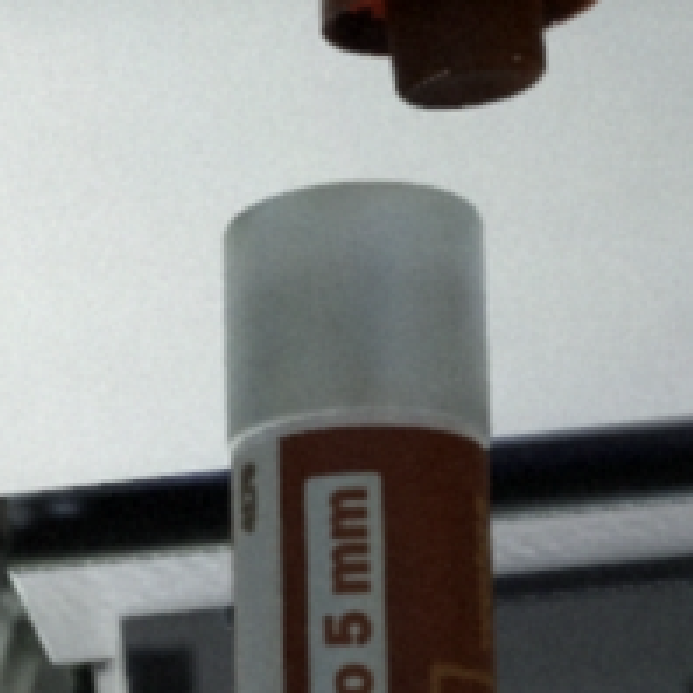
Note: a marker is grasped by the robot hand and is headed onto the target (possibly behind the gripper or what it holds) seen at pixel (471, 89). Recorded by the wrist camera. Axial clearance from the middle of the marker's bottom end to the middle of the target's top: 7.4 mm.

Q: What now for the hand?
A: Swing the marker's back end 4° right and 9° away from the camera, pivoting on its leading end. Shift the marker 9.0 mm right and 3.7 mm towards the camera. Then guide it straight on.
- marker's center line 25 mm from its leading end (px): (361, 579)
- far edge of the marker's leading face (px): (358, 275)
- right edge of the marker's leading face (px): (483, 218)
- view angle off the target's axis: 74°
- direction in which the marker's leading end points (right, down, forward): [0.01, -0.98, 0.18]
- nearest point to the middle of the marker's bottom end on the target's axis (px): (484, 197)
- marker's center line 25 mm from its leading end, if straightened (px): (391, 587)
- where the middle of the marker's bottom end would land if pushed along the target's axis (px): (340, 125)
